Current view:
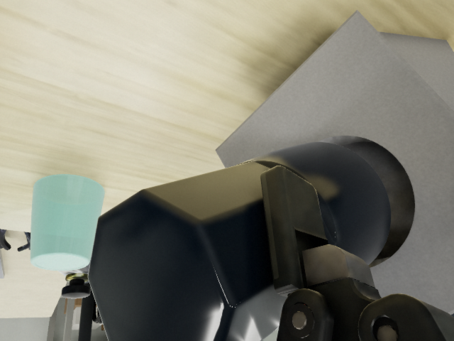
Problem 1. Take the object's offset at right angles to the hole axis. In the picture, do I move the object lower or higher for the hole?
Move it higher in the picture.

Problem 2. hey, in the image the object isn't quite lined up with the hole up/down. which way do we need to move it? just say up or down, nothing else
up

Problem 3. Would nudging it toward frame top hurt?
No

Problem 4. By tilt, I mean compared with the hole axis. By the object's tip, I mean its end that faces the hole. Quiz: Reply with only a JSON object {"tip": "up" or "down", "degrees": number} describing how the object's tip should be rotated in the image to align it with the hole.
{"tip": "down", "degrees": 7}

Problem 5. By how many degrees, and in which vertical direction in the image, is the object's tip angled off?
7° up

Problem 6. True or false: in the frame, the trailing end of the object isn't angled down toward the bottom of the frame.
False

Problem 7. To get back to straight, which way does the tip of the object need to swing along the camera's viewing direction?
Toward the camera

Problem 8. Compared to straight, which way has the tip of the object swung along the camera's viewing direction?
Away from the camera

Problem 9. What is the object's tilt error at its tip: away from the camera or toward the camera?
The tip is off by 2° away from the camera.

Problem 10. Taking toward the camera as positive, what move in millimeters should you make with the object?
7.7 mm

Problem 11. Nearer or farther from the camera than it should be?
farther
